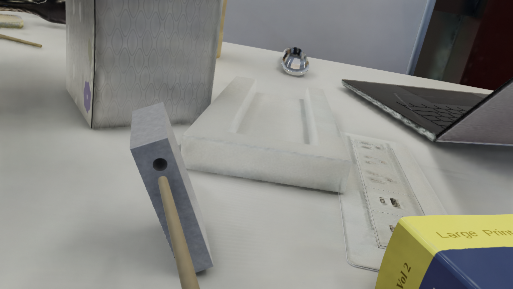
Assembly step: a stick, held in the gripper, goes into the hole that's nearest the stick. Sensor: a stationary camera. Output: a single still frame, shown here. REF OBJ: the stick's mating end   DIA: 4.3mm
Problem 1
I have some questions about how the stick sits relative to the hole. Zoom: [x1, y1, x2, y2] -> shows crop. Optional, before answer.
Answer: [130, 140, 230, 240]
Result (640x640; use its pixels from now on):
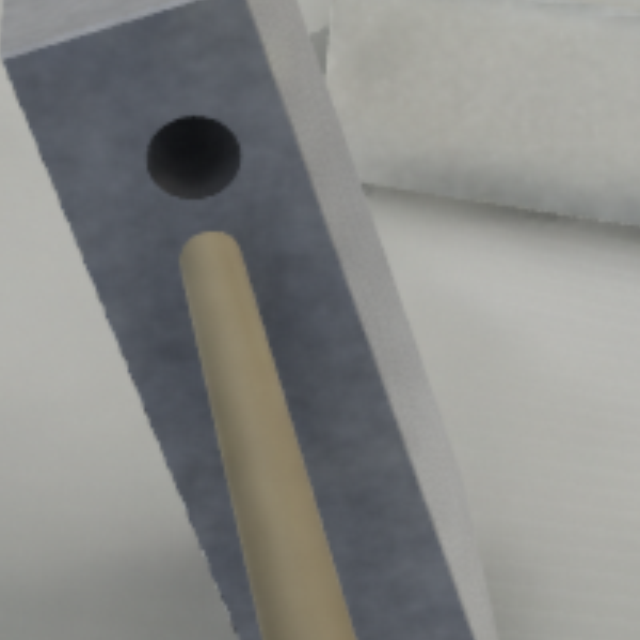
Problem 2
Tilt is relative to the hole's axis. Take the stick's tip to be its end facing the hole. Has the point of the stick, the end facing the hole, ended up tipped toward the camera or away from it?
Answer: Toward the camera
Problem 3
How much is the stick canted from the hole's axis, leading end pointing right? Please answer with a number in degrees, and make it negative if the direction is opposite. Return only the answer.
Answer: -5
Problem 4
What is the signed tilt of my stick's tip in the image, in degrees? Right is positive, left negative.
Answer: -5°
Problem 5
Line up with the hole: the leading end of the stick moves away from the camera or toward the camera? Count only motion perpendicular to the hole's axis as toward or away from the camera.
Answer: Toward
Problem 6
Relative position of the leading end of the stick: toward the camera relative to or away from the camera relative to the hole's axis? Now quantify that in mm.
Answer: Away, 2 mm
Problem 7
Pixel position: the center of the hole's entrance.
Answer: (193, 158)
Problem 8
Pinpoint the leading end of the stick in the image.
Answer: (209, 255)
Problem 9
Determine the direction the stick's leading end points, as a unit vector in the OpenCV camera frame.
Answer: [-0.33, -0.47, 0.82]
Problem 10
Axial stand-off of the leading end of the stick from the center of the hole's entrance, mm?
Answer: 10 mm
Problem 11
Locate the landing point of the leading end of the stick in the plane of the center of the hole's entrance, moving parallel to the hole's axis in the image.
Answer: (203, 179)
